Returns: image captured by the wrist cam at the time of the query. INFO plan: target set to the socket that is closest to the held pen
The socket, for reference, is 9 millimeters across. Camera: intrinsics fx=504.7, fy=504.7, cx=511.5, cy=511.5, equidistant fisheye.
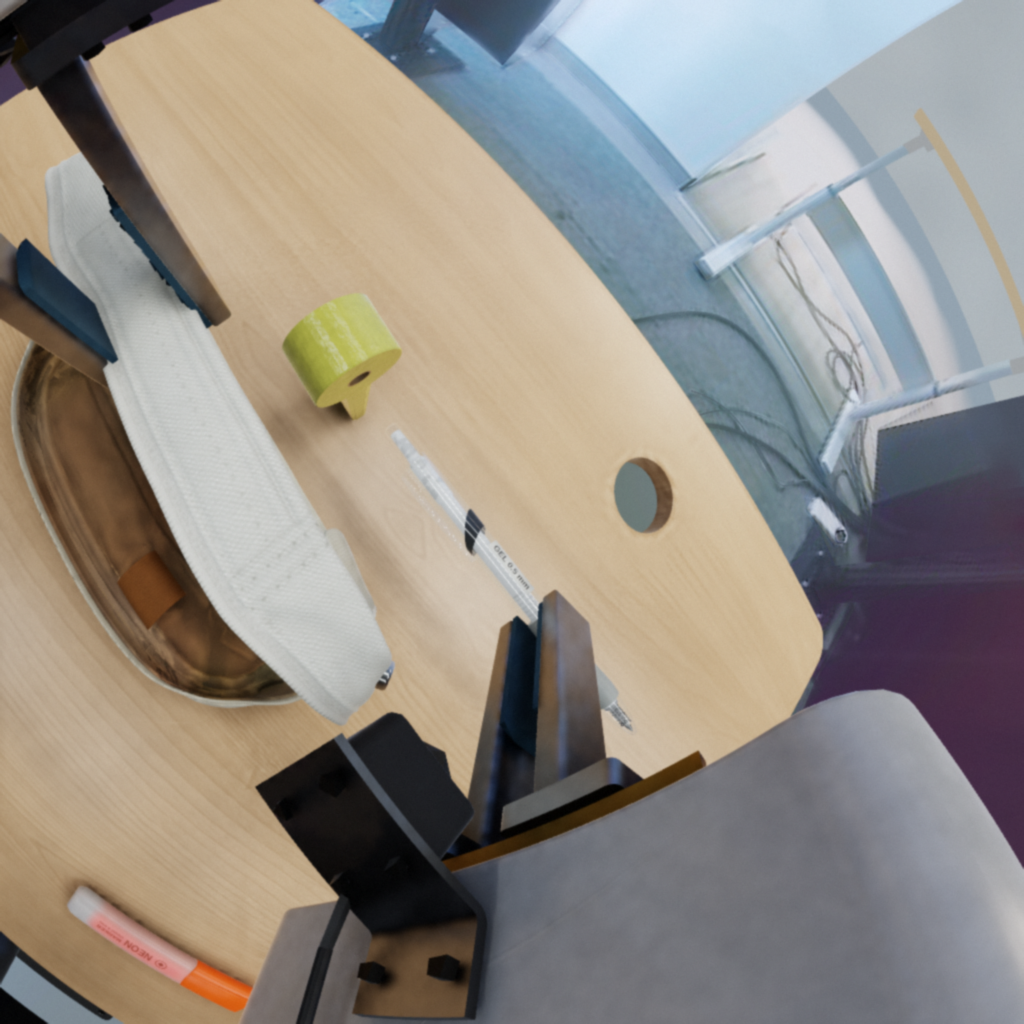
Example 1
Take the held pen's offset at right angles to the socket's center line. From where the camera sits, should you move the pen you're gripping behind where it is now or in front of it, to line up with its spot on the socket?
In front
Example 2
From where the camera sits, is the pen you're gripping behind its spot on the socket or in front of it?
Behind
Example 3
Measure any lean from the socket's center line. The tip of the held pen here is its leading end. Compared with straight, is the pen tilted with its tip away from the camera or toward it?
It's tilted with its tip away from the camera.
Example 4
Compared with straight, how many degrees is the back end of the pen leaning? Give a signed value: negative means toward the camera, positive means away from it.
-12°
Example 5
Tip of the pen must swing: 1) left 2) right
2
